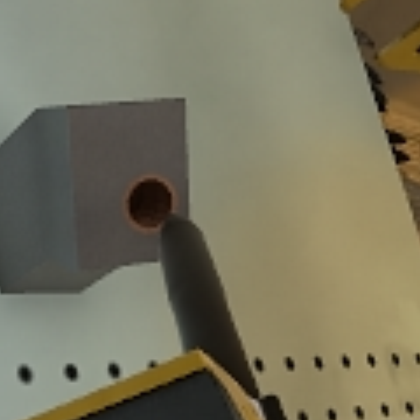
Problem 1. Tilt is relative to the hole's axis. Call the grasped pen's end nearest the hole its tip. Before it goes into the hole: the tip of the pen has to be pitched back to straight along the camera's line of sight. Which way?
Toward the lens
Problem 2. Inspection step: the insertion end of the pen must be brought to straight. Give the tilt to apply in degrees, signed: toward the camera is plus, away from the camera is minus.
14°
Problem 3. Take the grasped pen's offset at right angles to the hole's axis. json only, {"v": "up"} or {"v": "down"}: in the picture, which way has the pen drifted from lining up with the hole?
{"v": "down"}
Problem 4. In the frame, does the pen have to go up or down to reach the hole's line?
It has to go up in the frame.
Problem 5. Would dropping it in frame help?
No
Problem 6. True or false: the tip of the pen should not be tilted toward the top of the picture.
True
